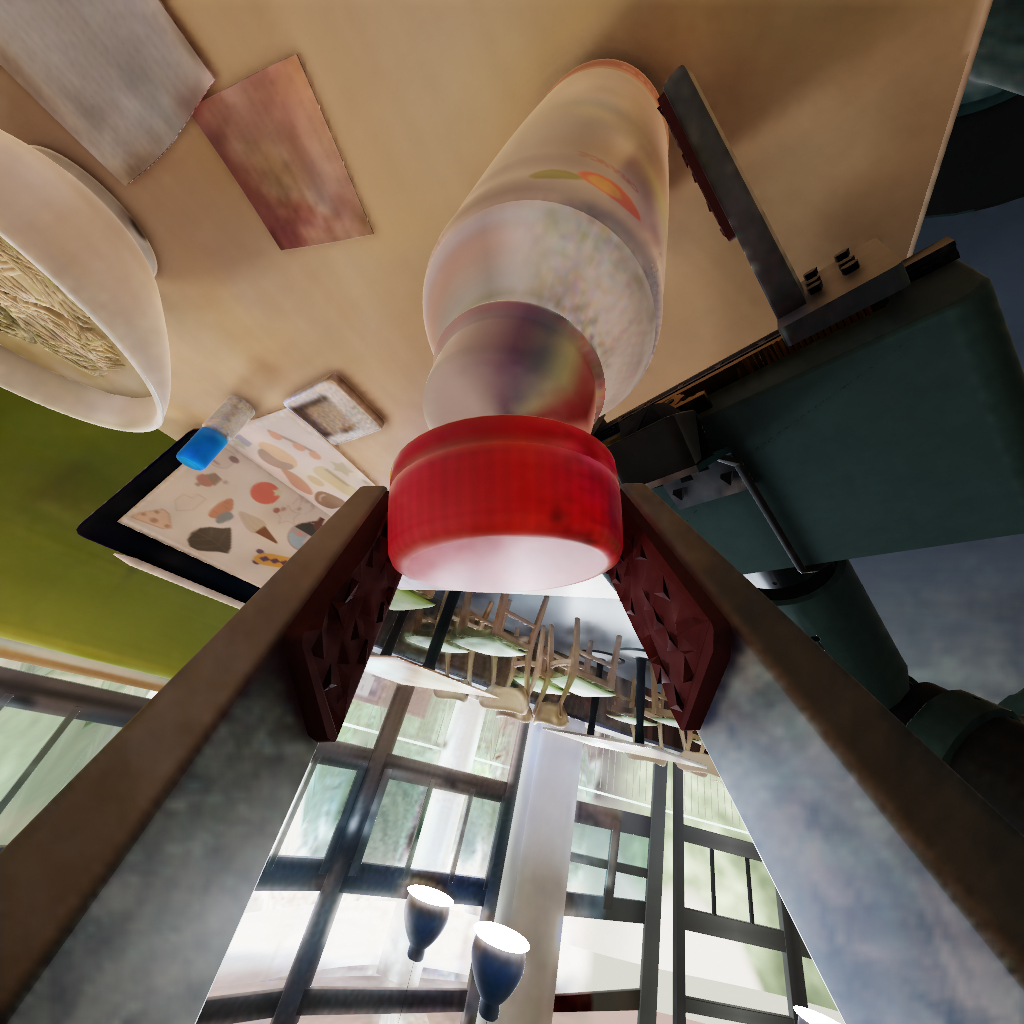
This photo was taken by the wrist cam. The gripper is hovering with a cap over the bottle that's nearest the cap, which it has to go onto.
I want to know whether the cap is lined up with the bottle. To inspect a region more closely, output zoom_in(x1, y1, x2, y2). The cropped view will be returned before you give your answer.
zoom_in(320, 210, 760, 650)
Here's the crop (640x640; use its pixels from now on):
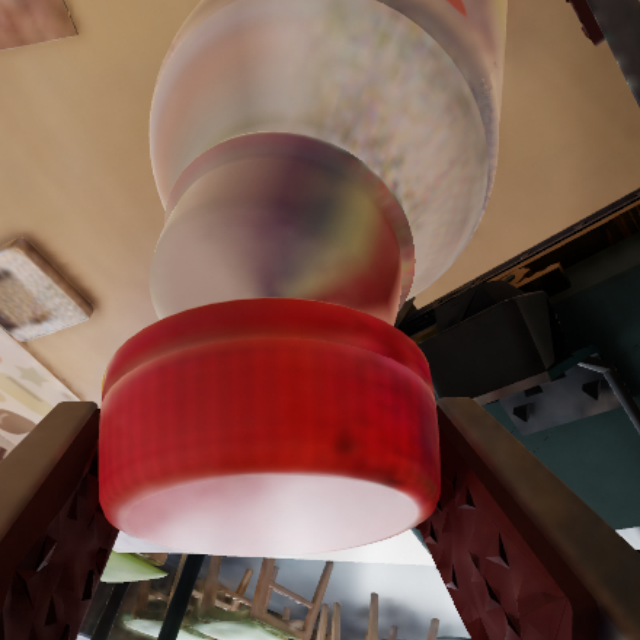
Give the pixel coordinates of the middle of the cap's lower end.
(268, 396)
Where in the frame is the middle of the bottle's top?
(266, 319)
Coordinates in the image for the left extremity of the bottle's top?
(146, 278)
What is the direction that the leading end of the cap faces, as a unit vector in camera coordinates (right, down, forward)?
[-0.03, -0.91, 0.41]
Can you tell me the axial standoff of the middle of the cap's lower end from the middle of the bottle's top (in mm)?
13.7
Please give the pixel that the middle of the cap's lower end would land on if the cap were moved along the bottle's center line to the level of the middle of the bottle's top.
(291, 323)
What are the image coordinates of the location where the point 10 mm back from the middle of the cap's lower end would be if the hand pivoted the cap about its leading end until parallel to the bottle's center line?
(248, 460)
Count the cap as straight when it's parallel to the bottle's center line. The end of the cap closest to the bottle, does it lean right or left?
It leans left.
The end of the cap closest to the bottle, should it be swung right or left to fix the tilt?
It should be swung right.
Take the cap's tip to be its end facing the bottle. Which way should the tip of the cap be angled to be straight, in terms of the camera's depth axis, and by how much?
Away from the camera, 5°
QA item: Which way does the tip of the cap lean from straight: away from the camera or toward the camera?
The tip leans 5° toward the camera.
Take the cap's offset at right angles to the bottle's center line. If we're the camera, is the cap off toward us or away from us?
toward us
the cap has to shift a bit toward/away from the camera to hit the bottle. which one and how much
away, 0.9 mm
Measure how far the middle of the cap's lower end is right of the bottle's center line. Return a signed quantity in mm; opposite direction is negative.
3.6
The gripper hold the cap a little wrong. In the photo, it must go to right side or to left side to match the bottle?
Left side
